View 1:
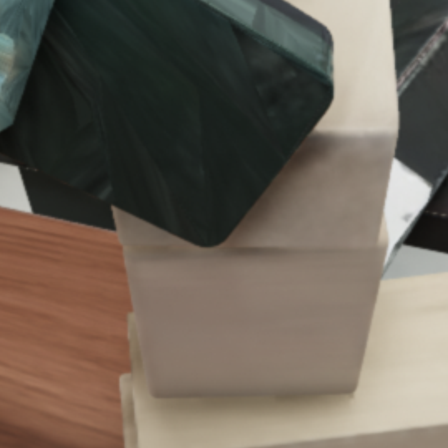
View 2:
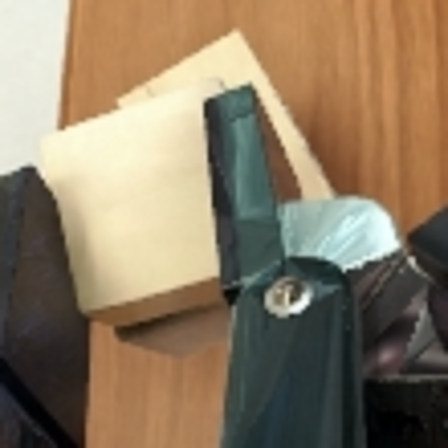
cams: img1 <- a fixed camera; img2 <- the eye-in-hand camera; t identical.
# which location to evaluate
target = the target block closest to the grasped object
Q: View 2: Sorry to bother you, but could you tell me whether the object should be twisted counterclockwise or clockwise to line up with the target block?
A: Counterclockwise
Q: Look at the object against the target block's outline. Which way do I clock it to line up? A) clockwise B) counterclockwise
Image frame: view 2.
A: B
